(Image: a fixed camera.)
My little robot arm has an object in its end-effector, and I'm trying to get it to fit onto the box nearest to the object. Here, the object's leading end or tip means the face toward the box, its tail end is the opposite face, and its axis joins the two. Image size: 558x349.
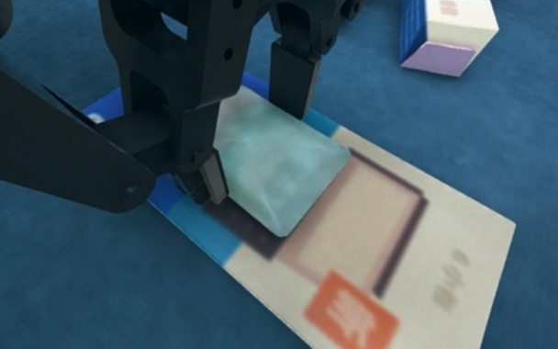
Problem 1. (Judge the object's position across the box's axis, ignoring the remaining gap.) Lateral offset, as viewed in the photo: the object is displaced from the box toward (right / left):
Left
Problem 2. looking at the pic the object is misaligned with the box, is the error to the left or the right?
to the left
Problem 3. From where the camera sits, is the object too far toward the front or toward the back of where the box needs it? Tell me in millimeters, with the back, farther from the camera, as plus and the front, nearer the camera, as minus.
+11.1 mm
